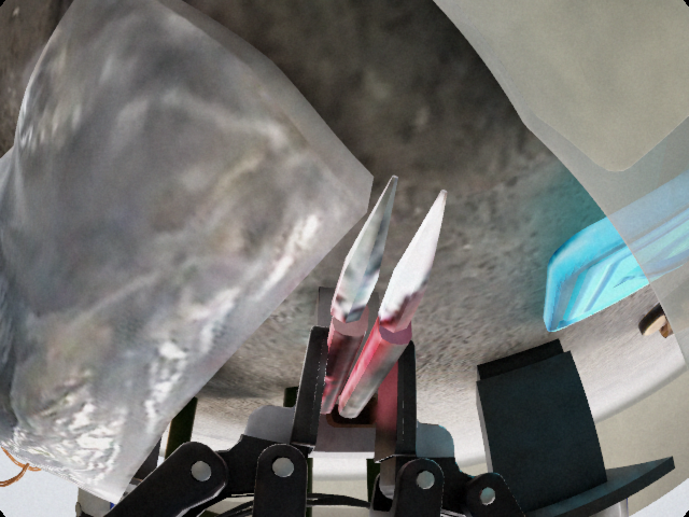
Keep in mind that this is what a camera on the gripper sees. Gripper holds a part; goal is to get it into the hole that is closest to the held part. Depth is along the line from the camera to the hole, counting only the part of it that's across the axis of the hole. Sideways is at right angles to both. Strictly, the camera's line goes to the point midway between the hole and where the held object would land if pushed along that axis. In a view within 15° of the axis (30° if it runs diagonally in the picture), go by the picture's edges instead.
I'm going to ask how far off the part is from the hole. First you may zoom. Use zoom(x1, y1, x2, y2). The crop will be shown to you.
zoom(260, 290, 440, 470)
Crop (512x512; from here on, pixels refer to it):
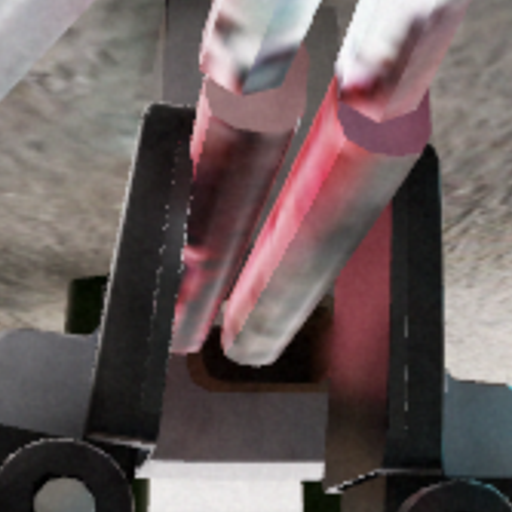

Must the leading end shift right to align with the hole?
Yes

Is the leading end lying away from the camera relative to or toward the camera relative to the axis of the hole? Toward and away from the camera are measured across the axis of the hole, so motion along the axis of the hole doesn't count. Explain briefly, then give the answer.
Leading end at [217, 320], hole at [270, 341]
Gap along the axis ≈ 12.4 mm
Pushed straight in, it lands at [205, 339]
Its miss has a component of 34.5 px toward the camera
Scale that way ≈ 5.39 px/mm
Offset = 34.5 / 5.39 = 6.4 mm
So: Toward

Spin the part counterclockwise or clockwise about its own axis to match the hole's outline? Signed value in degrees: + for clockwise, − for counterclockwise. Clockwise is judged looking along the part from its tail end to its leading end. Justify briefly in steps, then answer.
Across its leading end, its midline runs from [149, 309] to [284, 330]
Matched to the hole, that would run from [148, 316] to [284, 323]
So it's rolled about 7° clockwise
So: -7

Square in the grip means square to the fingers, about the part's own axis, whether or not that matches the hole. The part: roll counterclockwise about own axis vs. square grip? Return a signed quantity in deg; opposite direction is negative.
0

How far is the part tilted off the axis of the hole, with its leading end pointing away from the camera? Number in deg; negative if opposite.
-4

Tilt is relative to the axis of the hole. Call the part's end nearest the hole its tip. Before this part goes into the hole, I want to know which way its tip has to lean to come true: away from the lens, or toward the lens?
Away from the lens

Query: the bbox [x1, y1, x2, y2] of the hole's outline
[203, 300, 336, 383]

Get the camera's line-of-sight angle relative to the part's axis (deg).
23

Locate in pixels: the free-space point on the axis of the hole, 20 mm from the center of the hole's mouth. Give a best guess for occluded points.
[298, 309]

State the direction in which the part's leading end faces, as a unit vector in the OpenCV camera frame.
[-0.19, 0.75, 0.64]

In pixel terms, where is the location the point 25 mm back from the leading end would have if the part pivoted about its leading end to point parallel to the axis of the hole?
[246, 269]
